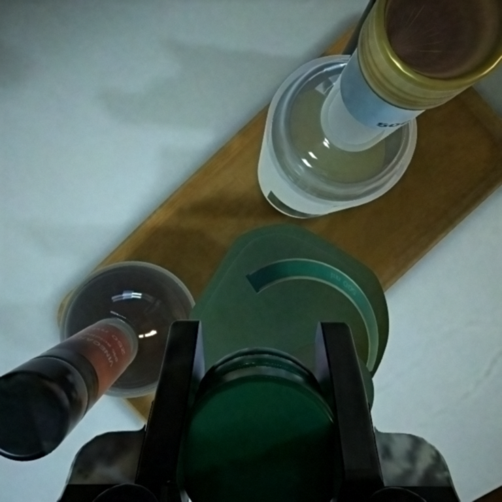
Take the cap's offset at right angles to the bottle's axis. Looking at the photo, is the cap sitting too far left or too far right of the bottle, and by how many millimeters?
Too far left, 15.8 mm
